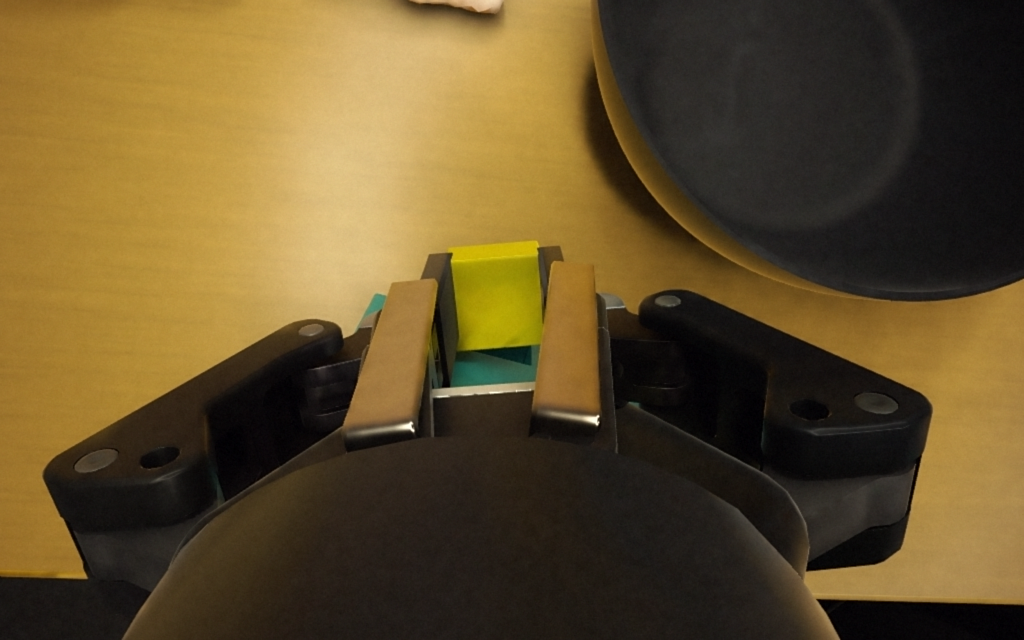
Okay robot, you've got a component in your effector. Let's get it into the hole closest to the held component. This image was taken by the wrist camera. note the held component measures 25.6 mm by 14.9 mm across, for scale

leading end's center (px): (500, 338)
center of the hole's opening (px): (487, 340)
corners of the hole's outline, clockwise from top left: (445, 317), (531, 339), (531, 366), (438, 342)
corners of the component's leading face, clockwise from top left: (457, 332), (543, 325), (546, 344), (454, 352)
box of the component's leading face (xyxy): [454, 325, 546, 352]
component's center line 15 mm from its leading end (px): (495, 288)
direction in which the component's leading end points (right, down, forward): [0.08, 0.93, 0.35]
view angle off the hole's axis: 63.6°
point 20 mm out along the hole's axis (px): (504, 282)
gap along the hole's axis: 7 mm
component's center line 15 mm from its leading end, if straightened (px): (514, 291)
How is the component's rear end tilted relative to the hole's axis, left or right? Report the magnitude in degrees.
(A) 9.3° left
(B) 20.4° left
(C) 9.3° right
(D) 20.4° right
B
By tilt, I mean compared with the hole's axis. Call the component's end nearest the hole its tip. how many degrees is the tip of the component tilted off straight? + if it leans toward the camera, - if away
+2.4°
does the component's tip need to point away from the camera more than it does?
yes
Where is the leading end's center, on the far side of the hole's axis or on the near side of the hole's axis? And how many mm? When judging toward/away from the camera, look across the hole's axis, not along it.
11 mm to the near side
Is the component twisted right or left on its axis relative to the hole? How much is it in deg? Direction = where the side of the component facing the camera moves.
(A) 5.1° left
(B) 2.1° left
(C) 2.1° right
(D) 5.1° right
C
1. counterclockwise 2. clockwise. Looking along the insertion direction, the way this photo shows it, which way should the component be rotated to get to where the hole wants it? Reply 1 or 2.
2
